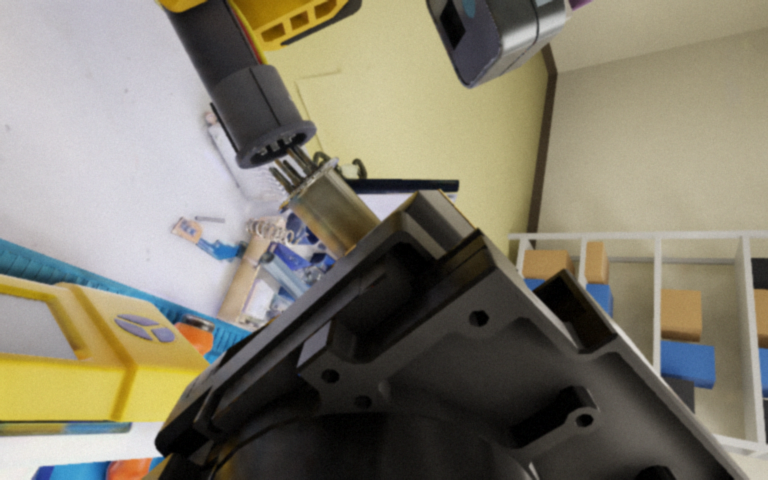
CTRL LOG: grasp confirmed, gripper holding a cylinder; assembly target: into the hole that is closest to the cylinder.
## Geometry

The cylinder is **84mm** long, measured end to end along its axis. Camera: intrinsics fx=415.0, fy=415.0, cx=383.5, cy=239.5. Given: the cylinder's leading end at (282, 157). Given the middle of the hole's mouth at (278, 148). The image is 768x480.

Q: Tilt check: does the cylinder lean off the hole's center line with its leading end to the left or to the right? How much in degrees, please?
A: 16 degrees left

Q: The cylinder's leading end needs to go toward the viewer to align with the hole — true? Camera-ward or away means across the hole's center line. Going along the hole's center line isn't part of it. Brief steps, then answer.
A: Leading end at (282, 157), hole at (278, 148)
Gap along the axis ≈ 2.7 mm
Pushed straight in, it lands at (278, 150)
Its miss has a component of 1.6 px away from the viewer
Scale that way ≈ 0.67 px/mm
Offset = 1.6 / 0.67 = 2.4 mm
Answer: yes

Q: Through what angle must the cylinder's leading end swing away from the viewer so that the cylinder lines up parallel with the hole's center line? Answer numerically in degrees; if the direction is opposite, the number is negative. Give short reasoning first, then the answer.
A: If it were straight, the cylinder would be seen about 78° from end-on
It's seen about 80° from end-on
Its tail end leans 80 - 78 = 2° away from the viewer, so its leading end points toward the viewer
Answer: 2
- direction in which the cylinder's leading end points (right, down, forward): [-0.67, -0.73, -0.12]
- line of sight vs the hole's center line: 77 degrees
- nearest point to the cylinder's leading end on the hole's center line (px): (282, 155)
